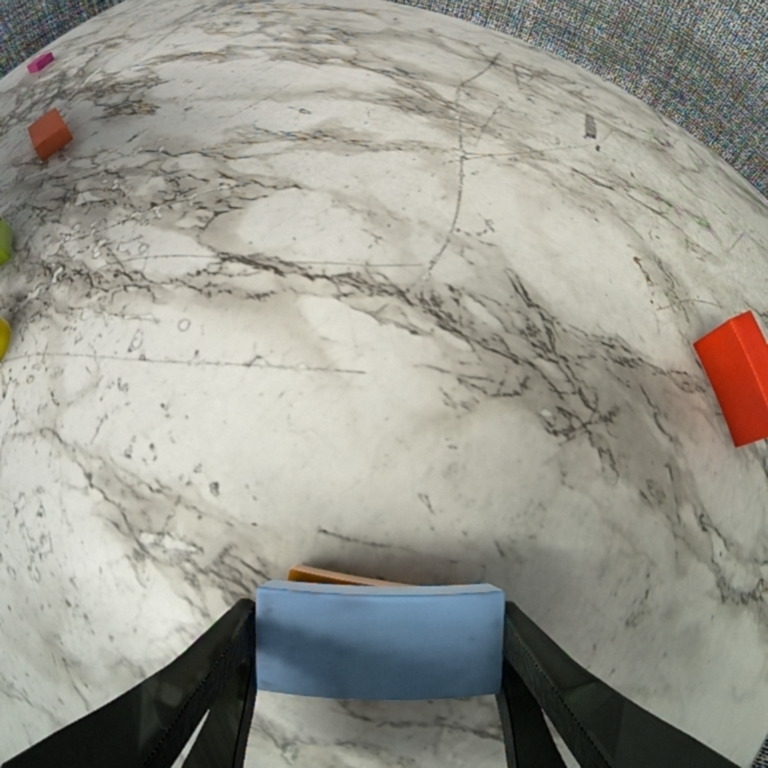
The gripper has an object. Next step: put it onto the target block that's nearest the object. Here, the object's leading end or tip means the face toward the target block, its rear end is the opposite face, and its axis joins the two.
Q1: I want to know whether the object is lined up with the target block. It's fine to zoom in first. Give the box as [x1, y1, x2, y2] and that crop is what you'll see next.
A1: [270, 408, 630, 768]
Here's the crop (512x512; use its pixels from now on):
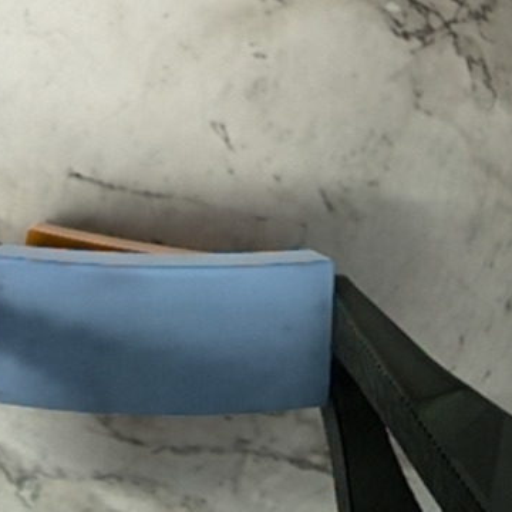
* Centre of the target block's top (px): (154, 319)
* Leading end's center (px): (155, 322)
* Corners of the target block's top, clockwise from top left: (26, 227), (302, 269), (277, 391), (3, 353)
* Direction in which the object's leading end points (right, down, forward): [-0.01, 0.35, 0.94]
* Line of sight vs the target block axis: 16.8°
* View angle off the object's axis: 16.2°
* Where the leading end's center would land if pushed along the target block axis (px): (153, 312)
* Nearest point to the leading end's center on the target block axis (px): (157, 330)
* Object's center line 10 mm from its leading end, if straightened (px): (159, 337)
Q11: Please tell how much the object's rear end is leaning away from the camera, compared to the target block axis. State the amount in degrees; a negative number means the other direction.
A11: -1.4
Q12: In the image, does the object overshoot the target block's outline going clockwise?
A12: No.
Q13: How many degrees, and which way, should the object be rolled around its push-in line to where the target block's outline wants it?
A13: 9.0° clockwise.
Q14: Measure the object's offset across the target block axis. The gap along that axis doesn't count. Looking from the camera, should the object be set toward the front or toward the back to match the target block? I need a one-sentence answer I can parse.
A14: It should be set toward the back.
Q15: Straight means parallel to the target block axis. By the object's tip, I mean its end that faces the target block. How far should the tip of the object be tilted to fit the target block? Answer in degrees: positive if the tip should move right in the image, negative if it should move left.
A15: -3.6°
